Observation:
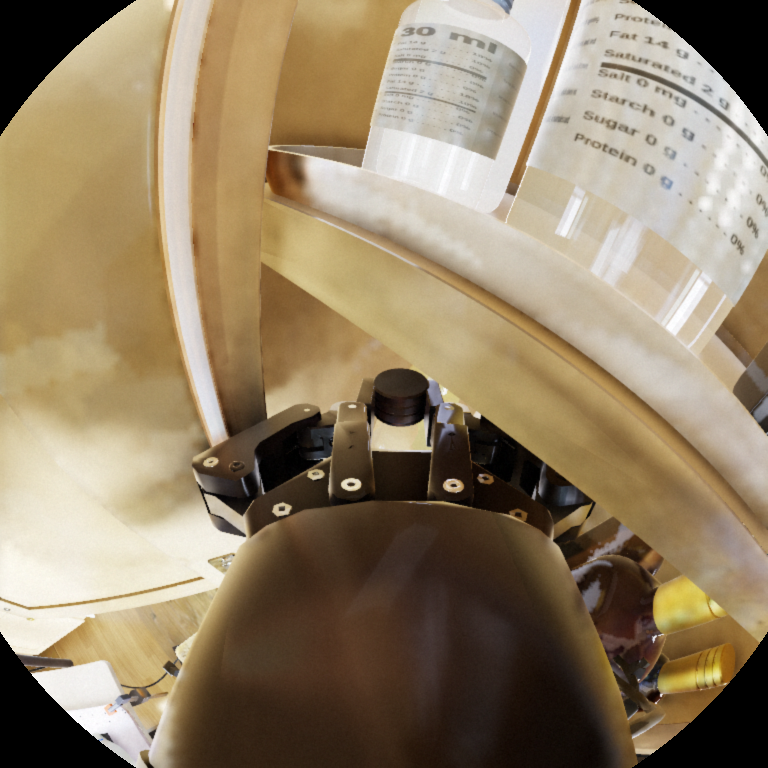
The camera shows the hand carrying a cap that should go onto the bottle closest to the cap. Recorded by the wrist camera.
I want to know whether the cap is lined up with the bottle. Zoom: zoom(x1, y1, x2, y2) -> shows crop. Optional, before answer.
zoom(340, 370, 450, 480)
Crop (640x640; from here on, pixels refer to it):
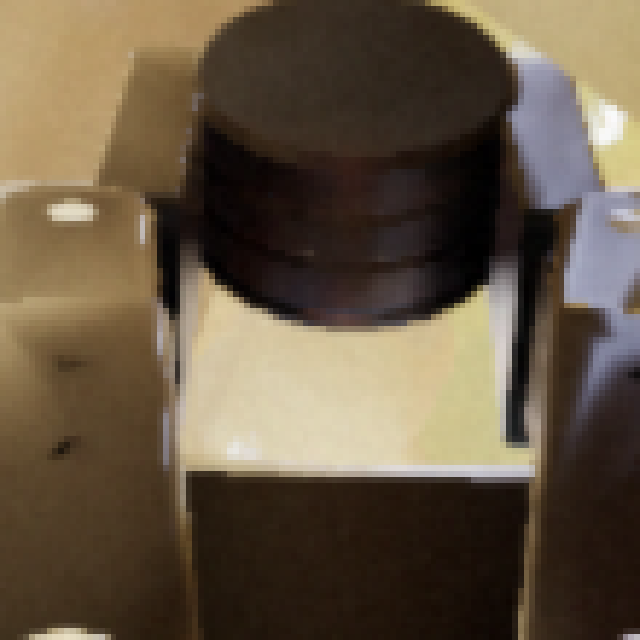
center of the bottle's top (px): (334, 324)
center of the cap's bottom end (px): (349, 230)
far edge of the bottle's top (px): (370, 238)
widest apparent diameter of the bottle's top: 250 px
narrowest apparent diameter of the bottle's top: 192 px
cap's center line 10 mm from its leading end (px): (352, 143)
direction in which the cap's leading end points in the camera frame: [0.00, 0.84, 0.54]
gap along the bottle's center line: 14.3 mm
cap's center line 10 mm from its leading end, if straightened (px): (377, 161)
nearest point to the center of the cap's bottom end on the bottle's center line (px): (373, 235)
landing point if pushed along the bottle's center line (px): (312, 319)
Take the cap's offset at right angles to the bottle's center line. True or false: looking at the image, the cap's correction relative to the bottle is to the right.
True
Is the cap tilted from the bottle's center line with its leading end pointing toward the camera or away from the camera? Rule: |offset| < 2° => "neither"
toward
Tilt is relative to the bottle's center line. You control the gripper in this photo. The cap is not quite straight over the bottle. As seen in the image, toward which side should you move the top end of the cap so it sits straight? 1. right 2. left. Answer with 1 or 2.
1
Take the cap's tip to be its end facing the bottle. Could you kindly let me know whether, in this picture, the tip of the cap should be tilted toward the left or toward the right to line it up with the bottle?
The tip should be tilted toward the left.
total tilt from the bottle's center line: 18°
